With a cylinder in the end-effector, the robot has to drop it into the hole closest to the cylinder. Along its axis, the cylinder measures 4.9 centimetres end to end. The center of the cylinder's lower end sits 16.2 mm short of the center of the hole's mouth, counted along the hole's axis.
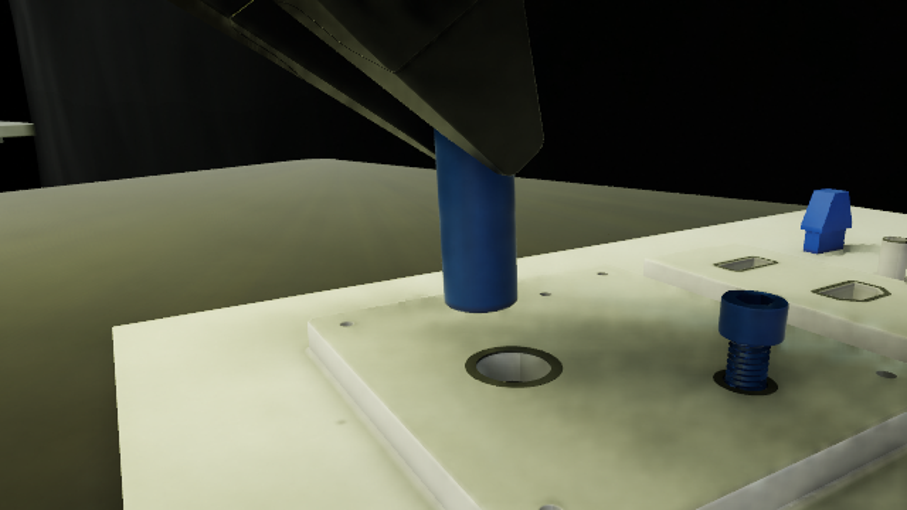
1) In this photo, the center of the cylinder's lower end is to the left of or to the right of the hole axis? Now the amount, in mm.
7.3 mm left

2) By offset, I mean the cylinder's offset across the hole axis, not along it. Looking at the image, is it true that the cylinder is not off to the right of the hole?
Yes

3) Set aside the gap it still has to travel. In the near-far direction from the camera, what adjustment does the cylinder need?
Move it farther from the camera.

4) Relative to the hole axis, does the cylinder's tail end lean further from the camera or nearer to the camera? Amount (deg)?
0.8° nearer

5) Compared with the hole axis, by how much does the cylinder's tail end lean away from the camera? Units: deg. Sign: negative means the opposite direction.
-0.8

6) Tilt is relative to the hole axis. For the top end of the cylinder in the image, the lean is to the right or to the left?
left

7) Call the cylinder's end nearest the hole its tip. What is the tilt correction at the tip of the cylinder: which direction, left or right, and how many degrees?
Left, 2.0°

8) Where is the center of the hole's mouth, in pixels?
(513,365)

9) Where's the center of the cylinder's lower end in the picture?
(481,300)

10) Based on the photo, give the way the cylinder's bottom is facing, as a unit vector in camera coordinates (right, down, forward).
[0.05, 0.96, 0.27]

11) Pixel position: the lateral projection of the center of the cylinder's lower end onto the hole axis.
(514,298)

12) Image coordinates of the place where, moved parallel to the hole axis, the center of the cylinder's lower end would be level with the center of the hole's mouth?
(481,368)

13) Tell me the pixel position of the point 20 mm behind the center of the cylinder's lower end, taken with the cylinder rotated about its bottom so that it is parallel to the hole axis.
(480,211)
